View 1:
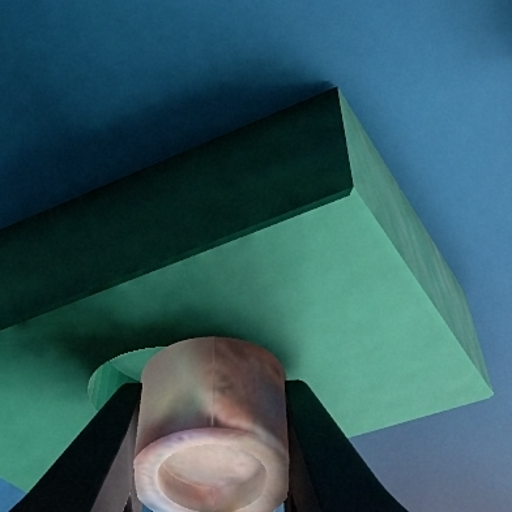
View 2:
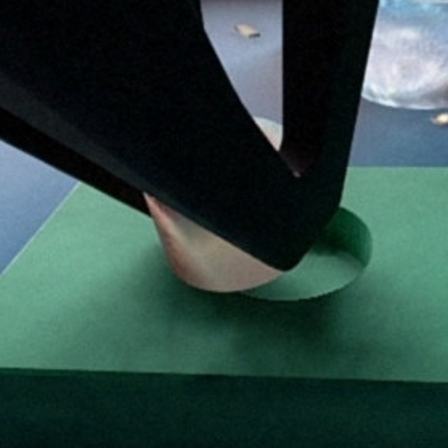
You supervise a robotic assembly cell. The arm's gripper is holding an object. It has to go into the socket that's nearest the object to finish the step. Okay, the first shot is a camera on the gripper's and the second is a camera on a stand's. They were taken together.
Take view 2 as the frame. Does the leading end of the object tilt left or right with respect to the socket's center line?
right
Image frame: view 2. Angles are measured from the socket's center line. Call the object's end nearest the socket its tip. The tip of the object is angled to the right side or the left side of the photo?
It is angled to the right side.
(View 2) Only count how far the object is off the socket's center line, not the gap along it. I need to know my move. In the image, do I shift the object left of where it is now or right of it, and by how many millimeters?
Right of it, 8.2 mm
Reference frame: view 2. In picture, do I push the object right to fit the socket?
Yes
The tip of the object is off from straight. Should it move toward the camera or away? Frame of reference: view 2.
toward
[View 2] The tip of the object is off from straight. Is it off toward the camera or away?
away
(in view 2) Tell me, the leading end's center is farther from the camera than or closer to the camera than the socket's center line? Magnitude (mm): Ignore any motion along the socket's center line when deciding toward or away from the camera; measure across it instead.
closer, 0.1 mm
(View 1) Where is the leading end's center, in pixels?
(214, 383)
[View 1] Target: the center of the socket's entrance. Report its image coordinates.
(176, 396)
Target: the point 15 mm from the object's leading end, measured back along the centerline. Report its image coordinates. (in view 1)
(211, 481)
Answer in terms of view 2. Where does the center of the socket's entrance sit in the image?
(288, 242)
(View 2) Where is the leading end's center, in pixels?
(236, 242)
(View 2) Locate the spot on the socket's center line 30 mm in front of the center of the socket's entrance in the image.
(274, 41)
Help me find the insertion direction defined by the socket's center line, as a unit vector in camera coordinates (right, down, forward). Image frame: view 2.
[0.03, 0.77, 0.64]
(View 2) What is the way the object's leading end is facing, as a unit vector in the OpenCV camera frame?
[0.08, 0.72, 0.69]
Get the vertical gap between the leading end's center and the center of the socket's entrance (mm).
1.1 mm
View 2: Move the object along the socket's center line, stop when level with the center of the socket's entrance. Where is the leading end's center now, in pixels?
(237, 248)
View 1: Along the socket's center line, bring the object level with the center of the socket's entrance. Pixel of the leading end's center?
(214, 376)
